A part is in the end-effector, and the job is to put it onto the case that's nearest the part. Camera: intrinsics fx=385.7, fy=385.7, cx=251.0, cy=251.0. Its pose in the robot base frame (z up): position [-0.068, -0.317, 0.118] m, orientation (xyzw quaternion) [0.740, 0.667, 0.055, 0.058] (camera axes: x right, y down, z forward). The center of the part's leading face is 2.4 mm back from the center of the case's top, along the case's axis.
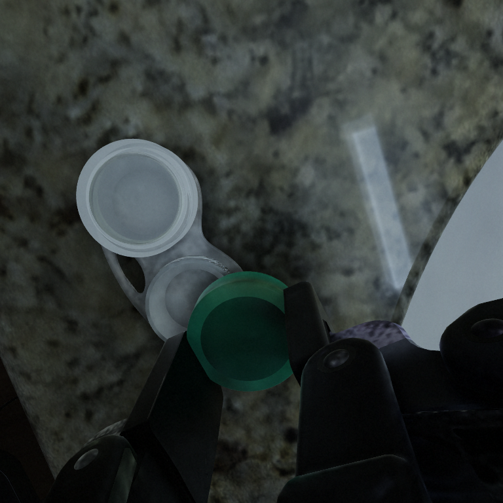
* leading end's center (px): (248, 324)
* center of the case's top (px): (192, 306)
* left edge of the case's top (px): (145, 295)
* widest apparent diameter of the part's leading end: 112 px
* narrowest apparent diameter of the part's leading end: 102 px
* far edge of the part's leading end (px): (235, 372)
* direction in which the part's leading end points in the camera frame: [0.03, -0.26, 0.97]
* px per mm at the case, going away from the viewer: 3.4
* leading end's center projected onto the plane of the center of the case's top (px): (248, 321)
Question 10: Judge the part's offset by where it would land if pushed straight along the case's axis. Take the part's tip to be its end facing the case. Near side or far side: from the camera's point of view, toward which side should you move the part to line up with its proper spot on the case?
Near side
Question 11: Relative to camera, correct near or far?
Near
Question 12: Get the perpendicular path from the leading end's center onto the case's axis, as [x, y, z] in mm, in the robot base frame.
[-5.9, -14.9, 0.0]
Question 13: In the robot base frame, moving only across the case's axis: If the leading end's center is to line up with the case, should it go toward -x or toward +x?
-x
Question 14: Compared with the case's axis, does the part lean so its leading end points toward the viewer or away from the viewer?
toward
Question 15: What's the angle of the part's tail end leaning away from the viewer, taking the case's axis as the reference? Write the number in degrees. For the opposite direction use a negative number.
+6
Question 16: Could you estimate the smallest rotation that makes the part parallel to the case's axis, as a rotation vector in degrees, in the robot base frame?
[-2, -6, 0]
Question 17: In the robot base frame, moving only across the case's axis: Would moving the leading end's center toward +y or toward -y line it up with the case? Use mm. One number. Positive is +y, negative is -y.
-15
